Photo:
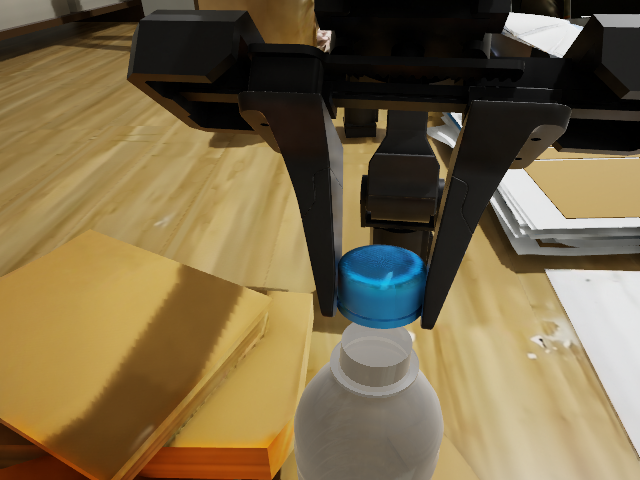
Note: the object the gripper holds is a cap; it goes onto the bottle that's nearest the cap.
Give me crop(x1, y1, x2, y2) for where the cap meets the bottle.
crop(290, 250, 460, 420)
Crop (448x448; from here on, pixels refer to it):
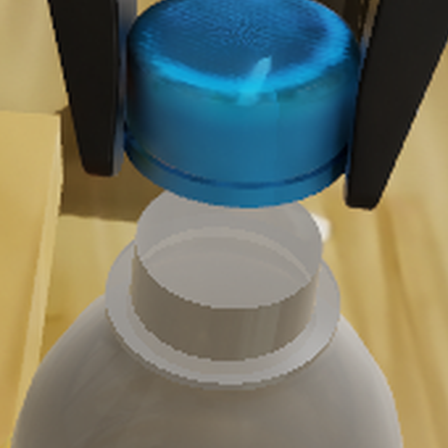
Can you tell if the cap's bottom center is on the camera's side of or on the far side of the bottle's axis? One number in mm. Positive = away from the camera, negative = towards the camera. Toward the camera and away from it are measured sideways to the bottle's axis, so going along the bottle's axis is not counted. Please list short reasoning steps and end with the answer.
Bottom at (236, 136), bottle at (228, 238)
Gap along the axis ≈ 13.4 mm
Pushed straight on, it lands at (232, 207)
Its miss has a component of 31.0 px away from the camera
Scale that way ≈ 4.93 px/mm
Offset = 31.0 / 4.93 = 6.3 mm
Answer: 6.3
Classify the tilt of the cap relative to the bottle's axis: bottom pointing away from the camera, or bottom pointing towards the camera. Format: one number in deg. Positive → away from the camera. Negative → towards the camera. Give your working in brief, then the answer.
If it were straight, the cap would be seen about 50° from end-on
It's seen about 55° from end-on
Its rear end leans 55 - 50 = 5° away from the camera, so its bottom points towards the camera
Answer: -5
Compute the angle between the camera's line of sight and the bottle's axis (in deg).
46
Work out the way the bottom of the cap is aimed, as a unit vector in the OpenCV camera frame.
[0.02, 0.89, 0.46]
